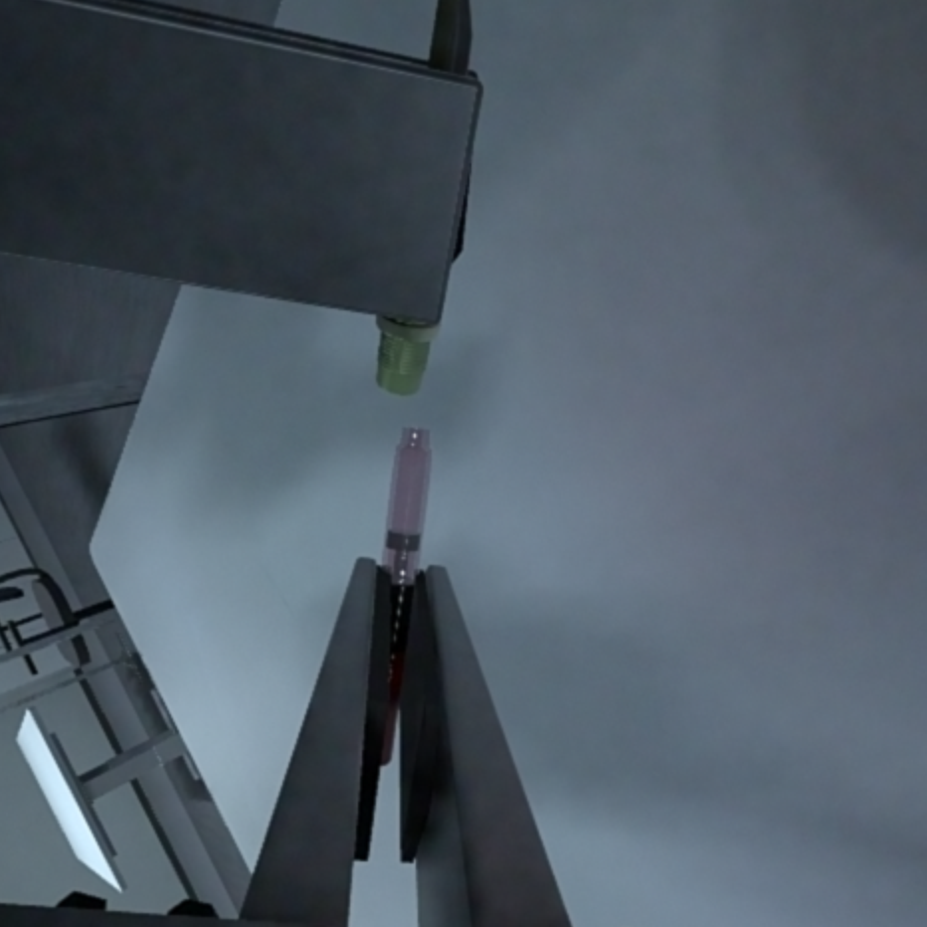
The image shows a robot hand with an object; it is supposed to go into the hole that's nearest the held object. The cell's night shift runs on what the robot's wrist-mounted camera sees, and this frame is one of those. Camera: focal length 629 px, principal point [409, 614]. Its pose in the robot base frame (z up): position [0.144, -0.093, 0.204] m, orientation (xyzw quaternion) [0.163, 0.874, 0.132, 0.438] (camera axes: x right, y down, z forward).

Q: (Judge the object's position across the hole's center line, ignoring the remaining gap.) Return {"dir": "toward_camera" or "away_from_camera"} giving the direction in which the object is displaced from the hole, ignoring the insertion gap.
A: {"dir": "toward_camera"}

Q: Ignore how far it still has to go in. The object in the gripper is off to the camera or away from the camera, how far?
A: To the camera, 4.0 mm.

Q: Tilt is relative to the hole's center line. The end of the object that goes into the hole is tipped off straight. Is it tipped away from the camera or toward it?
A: away

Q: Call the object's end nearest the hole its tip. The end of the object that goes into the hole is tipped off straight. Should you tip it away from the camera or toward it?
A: toward

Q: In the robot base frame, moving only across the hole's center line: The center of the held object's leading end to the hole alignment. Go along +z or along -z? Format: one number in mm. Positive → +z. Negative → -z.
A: 0.3

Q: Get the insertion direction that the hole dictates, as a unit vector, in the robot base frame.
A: [-0.77, -0.64, 0.01]

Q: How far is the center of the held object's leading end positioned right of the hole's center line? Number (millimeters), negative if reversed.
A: 4.8

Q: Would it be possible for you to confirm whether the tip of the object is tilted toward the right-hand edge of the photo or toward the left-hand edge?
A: It is tilted toward the left-hand edge.

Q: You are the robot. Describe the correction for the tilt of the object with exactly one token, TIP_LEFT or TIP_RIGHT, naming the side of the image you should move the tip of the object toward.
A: TIP_RIGHT

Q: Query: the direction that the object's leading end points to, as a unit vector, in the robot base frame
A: [-0.46, -0.84, -0.27]

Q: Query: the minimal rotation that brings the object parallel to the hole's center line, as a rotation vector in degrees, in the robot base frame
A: [-11, 13, -21]
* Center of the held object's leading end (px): [416, 428]
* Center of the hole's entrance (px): [398, 385]
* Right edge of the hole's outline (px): [417, 389]
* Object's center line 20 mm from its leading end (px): [404, 533]
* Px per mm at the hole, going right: 5.4
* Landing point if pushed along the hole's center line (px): [422, 399]
